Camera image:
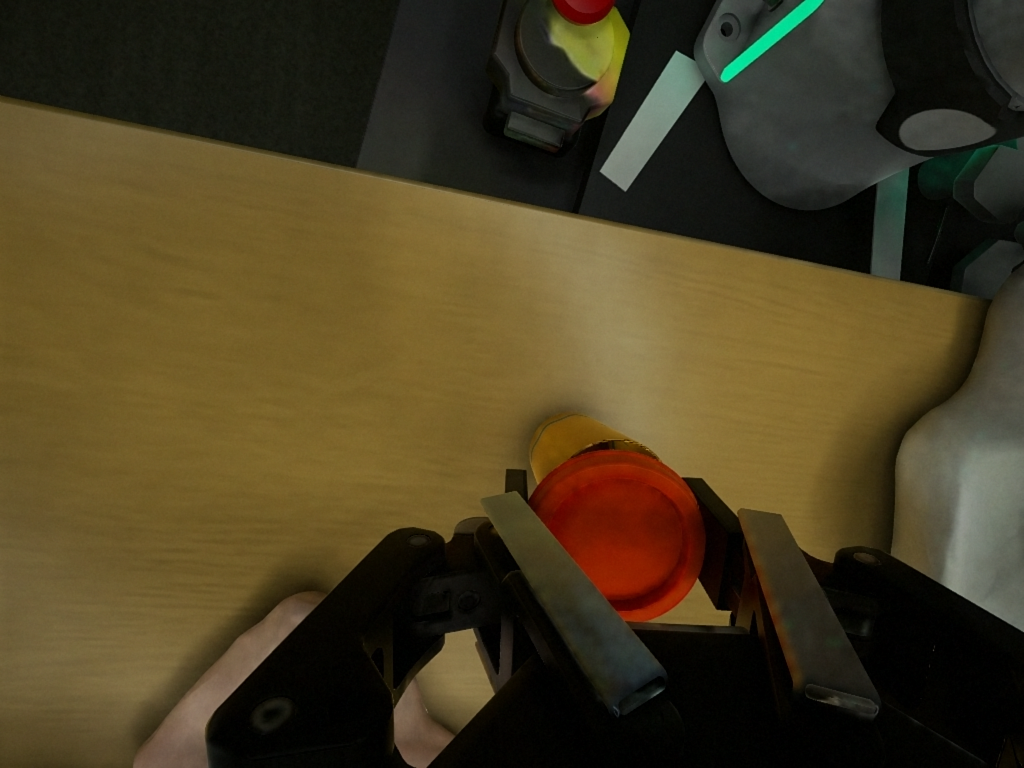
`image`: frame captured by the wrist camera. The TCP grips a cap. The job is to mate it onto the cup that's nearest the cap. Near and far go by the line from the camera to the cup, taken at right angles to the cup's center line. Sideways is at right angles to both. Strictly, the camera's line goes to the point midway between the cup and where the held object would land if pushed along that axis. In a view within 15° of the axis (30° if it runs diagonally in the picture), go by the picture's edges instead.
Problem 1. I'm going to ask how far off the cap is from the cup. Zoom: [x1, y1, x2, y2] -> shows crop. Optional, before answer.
[360, 330, 760, 730]
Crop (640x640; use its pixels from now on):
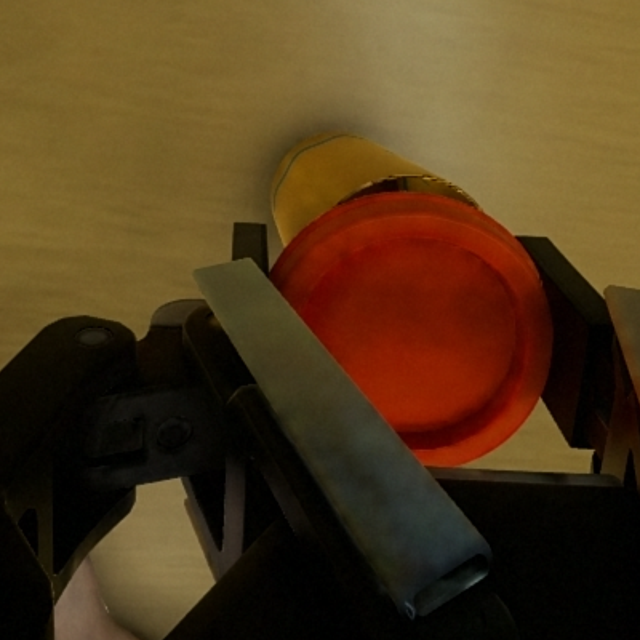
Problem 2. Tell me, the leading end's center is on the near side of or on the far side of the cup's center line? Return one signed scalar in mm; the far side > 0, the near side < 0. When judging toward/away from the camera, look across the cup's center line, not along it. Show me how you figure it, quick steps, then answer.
Leading end at (401, 327), cup at (405, 274)
Gap along the axis ≈ 24.8 mm
Pushed straight on, it lands at (354, 278)
Its miss has a component of 35.1 px to the near side
Scale that way ≈ 4.23 px/mm
Offset = 35.1 / 4.23 = 8.3 mm
Final answer: -8.3
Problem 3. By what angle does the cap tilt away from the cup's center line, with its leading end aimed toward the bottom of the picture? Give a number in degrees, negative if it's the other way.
-10
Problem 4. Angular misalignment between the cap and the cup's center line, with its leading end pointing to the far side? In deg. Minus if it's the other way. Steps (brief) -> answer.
Leading end at (401, 327)
10 mm back along its center line: (414, 355)
If it were straight, that would be at (425, 351)
The difference has a component of 4.9 px to the near side
At about 5.15 px/mm, that's 4.9 / 5.15 = 1.0 mm
Its back end leans asin(1.0 / 10) = 6° that way, so its leading end points to the far side
Final answer: +6
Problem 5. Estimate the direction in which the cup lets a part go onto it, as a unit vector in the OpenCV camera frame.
[-0.22, -0.13, 0.97]
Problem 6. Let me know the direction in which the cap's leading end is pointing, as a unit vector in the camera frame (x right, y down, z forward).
[-0.03, -0.19, 0.98]
